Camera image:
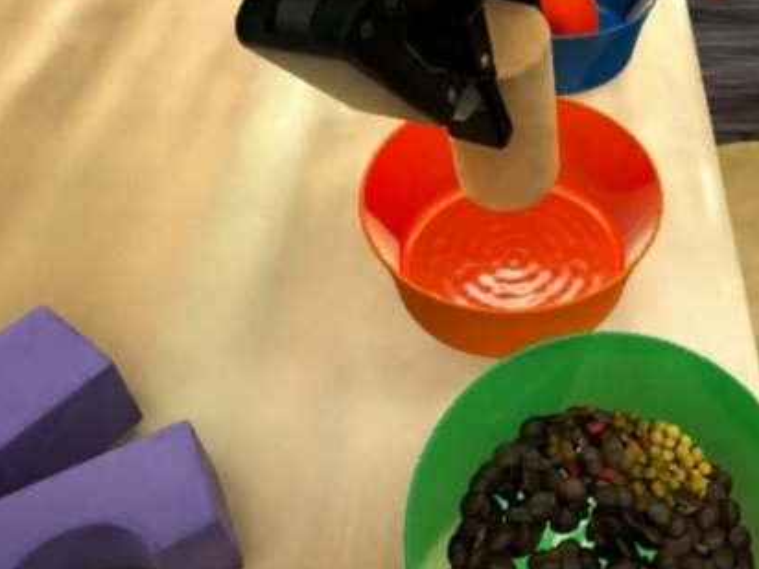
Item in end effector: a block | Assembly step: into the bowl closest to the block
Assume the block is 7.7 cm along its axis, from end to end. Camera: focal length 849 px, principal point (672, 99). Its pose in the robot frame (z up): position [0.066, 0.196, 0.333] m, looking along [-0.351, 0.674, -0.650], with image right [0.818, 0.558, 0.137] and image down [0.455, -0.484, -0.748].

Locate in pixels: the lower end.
(508, 169)

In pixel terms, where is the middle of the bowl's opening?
(516, 187)

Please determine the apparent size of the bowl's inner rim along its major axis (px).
294 px

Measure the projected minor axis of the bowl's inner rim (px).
215 px

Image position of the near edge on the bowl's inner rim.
(514, 309)

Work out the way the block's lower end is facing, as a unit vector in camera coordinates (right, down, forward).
[-0.06, 0.60, 0.79]

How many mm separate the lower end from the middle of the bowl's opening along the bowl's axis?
18.7 mm

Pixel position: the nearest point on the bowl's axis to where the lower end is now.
(517, 155)

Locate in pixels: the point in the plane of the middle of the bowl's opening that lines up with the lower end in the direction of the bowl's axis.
(508, 202)

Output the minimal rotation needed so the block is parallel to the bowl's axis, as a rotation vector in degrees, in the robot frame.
[-12, -3, 0]

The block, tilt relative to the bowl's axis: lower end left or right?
Right

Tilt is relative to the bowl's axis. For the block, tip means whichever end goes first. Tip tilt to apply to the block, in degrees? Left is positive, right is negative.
+6°

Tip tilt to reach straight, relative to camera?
11° toward the camera.

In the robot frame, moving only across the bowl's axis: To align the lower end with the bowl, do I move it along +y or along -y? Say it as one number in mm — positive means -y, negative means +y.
-8.1

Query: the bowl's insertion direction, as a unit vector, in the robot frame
[0.00, 0.00, -1.00]

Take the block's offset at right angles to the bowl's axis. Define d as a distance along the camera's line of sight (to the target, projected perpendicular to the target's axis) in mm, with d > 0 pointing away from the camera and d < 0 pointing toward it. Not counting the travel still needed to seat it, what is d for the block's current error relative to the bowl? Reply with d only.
-8.0

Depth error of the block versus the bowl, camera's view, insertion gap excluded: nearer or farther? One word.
nearer

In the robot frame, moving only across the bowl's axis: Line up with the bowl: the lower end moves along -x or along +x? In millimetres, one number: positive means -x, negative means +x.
2.9

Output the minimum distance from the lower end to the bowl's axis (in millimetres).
8.6 mm
